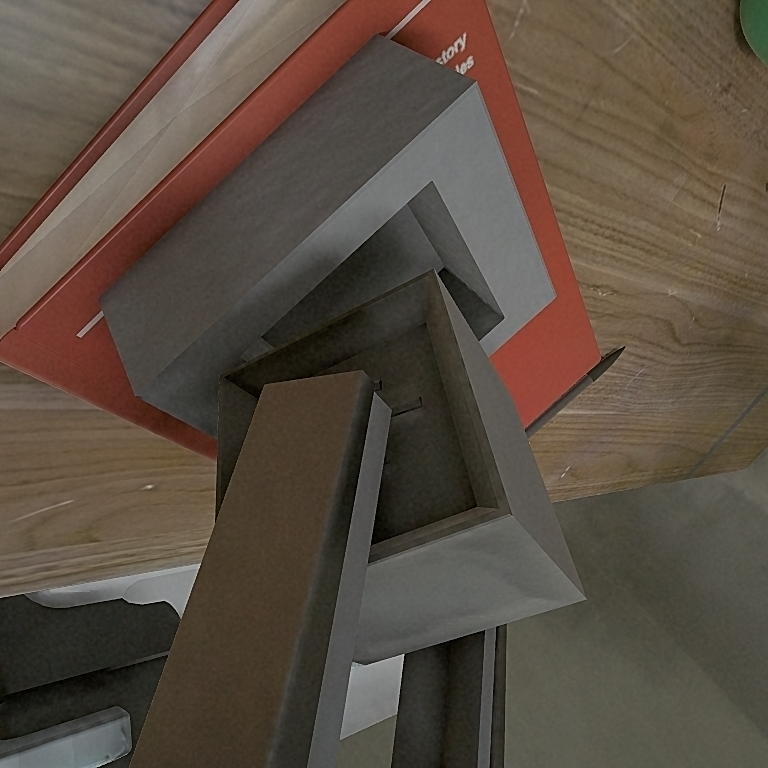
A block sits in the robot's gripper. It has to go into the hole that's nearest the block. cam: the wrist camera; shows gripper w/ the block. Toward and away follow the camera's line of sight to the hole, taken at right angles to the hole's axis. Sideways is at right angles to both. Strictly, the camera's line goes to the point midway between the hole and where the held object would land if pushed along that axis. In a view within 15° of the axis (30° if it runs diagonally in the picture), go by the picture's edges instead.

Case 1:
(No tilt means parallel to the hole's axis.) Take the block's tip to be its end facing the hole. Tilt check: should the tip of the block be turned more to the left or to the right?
left

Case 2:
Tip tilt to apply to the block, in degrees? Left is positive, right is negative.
+22°

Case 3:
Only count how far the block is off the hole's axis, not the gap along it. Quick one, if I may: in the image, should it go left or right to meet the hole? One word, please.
right
